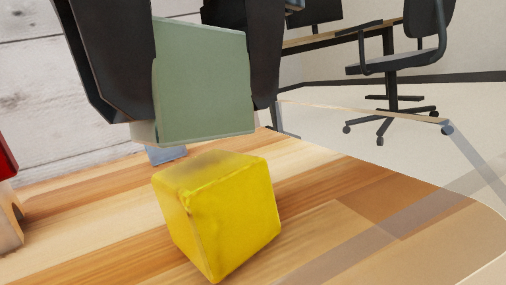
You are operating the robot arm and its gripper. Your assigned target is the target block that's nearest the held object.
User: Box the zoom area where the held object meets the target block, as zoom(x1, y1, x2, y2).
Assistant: zoom(80, 0, 300, 220)
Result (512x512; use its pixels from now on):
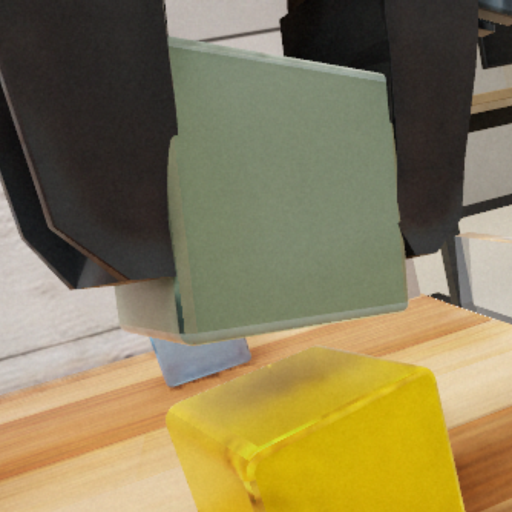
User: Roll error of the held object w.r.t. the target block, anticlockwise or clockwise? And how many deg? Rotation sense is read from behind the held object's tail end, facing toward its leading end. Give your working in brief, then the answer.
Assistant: Across its leading end, its midline runs from (145,339) to (351,312)
Matched to the target block, that would run from (145,339) to (351,312)
So it's rolled about 0°
So: 0 degrees
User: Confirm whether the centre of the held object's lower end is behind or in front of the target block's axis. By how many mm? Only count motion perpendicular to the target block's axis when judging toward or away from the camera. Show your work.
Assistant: Leading end at (260,324), target block at (291,385)
Gap along the axis ≈ 9.7 mm
Pushed straight on, it lands at (280,390)
Its miss has a component of 0.9 px toward the viewer
Scale that way ≈ 2.26 px/mm
Offset = 0.9 / 2.26 = 0.4 mm
So: 0.4 mm in front
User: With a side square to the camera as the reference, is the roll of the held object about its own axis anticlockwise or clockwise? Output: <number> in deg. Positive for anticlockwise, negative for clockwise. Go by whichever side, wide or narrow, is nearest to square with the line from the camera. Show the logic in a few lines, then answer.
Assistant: Across its leading end, its midline runs from (145,339) to (351,312)
Square to the camera, that would run from (143,335) to (367,314)
So it's rolled about 24° anticlockwise
So: 24
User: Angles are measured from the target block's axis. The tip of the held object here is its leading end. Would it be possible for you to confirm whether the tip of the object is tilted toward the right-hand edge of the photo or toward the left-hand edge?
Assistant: It is tilted toward the left-hand edge.
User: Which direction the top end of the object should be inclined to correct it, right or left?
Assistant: It should be inclined to the left.
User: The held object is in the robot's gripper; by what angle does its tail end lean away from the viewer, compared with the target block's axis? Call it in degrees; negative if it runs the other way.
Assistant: 7
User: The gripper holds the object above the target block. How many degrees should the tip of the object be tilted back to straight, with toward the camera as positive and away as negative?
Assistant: -7°
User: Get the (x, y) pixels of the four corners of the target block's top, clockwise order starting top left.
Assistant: (161,407), (320,340), (433,362), (243,459)
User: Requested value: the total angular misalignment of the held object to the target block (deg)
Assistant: 12
